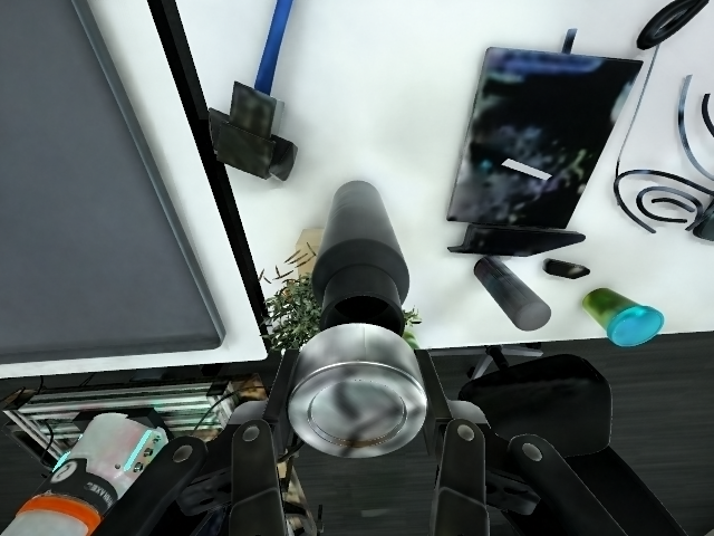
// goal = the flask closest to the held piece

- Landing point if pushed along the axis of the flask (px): (356, 327)
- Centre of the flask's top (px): (362, 327)
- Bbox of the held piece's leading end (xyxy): [296, 322, 417, 412]

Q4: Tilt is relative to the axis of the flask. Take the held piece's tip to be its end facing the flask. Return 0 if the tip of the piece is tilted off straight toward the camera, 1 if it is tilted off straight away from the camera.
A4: 1

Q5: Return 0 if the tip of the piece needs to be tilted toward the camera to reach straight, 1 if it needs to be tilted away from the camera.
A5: 0
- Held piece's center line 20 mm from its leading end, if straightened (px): (357, 412)
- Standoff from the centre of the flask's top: 31.2 mm

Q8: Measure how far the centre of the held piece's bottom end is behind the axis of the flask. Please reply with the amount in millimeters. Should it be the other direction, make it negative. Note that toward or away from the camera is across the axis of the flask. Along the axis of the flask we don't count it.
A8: 0.1
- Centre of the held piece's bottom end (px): (356, 371)

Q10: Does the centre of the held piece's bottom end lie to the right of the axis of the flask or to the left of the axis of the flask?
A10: Left

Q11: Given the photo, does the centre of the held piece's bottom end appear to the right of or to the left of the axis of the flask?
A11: Left
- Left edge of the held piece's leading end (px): (296, 373)
